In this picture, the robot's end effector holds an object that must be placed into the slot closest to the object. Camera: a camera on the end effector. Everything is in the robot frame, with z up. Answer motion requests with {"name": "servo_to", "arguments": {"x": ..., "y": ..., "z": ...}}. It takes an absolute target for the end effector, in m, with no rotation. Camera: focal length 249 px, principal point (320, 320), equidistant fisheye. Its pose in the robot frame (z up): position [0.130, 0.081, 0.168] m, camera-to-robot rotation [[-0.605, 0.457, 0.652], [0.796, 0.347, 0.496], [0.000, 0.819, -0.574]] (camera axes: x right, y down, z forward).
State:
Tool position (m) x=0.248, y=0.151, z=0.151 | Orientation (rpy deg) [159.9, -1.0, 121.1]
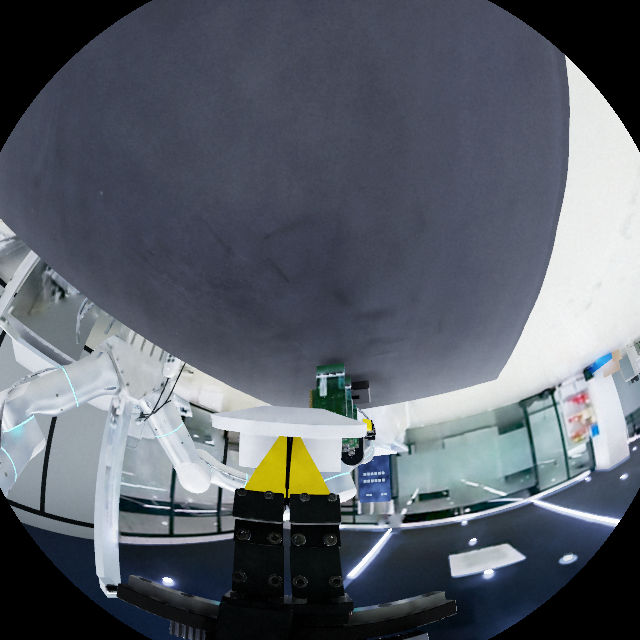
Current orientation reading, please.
[159.9, -1.0, 121.1]
